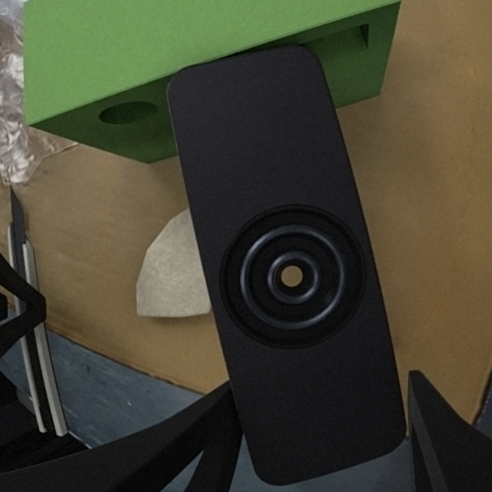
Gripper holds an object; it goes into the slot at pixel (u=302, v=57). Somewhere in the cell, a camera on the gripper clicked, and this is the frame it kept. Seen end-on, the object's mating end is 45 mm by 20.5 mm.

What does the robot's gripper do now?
Roll the object 16 deg counterclockwise, as seen from its back end. Move the object 20 mm right and 13 mm farther from the camera. Then slide it straight in.
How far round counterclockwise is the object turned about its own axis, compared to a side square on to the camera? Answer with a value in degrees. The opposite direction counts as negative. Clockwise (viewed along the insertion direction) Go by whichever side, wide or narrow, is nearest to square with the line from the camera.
-7
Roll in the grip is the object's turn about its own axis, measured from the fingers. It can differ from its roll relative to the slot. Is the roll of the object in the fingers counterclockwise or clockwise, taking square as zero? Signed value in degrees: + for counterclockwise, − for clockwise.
-19
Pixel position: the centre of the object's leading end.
(238, 65)
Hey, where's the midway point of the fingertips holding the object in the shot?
(324, 392)
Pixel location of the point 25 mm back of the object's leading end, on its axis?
(258, 145)
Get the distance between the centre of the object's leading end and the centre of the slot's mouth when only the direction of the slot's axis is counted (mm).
2
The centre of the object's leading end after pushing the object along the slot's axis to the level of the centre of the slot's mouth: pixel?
(237, 59)
